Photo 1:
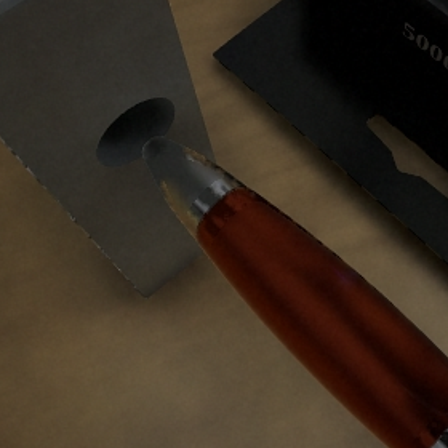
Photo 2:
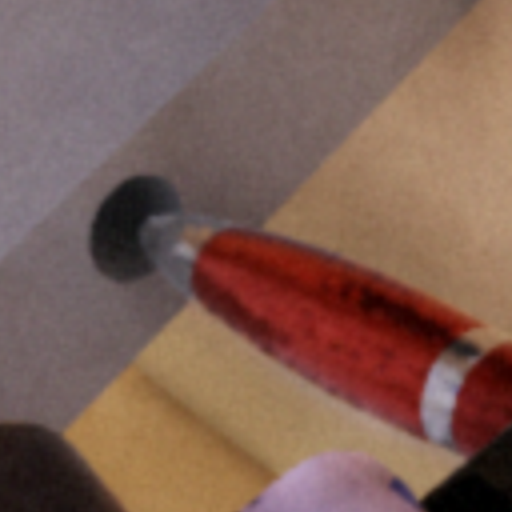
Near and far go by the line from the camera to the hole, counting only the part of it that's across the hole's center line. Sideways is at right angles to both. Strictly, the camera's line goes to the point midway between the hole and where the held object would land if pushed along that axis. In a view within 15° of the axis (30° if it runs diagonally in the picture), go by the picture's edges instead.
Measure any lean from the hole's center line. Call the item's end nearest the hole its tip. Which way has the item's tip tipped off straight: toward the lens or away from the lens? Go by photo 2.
Away from the lens, by 5°.
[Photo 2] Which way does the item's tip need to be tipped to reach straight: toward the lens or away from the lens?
Toward the lens, by 5°.
